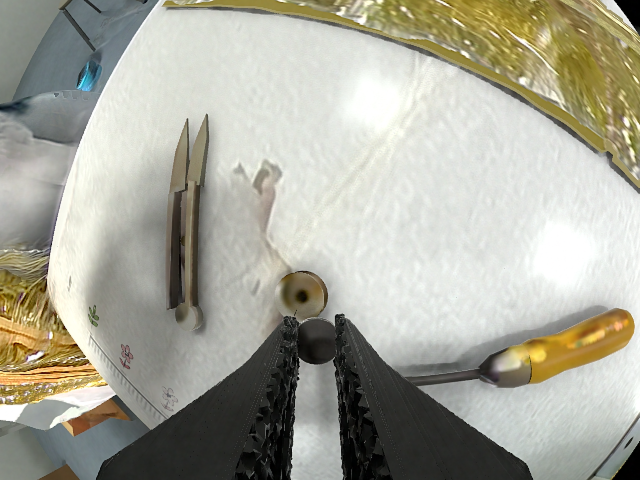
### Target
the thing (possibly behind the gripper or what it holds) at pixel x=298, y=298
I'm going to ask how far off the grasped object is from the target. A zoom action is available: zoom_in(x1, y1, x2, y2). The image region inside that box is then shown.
zoom_in(220, 230, 430, 440)
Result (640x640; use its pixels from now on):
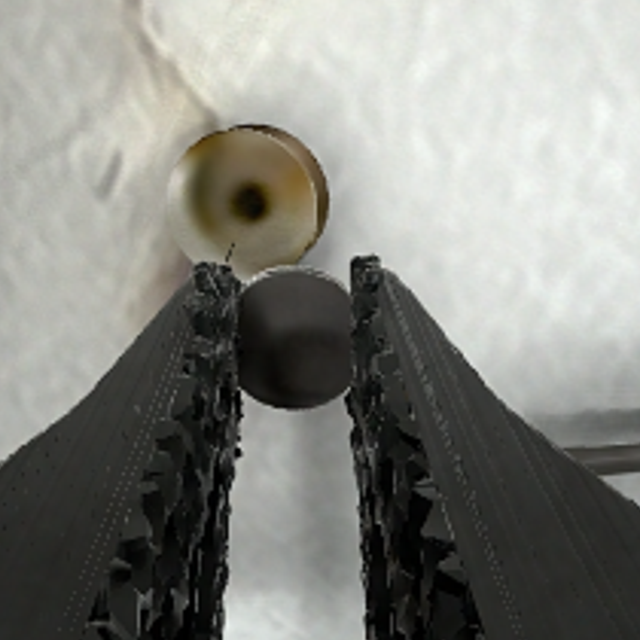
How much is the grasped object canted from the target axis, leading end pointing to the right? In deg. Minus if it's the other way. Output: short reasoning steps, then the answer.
Leading end at [294, 333]
10 mm back along its center line: [293, 356]
If it were straight, that would be at [270, 362]
The difference has a component of 22.3 px to the right
At about 8.98 px/mm, that's 22.3 / 8.98 = 2.5 mm
Its tail end leans asin(2.5 / 10) = 14° that way, so its leading end points to the left
So: -14
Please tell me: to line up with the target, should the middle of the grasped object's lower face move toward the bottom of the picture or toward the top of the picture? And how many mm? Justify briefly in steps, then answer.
Leading end at [294, 333], target at [239, 208]
Gap along the axis ≈ 25.0 mm
Pushed straight on, it lands at [338, 278]
Its miss has a component of 64.4 px toward the bottom of the picture
Scale that way ≈ 6.58 px/mm
Offset = 64.4 / 6.58 = 9.8 mm
So: Up, 9.8 mm
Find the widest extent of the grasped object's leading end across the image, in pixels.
142 px
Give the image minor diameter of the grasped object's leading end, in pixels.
134 px
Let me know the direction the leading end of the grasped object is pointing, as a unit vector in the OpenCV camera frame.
[0.00, 0.09, 1.00]
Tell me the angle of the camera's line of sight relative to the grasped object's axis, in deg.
15°
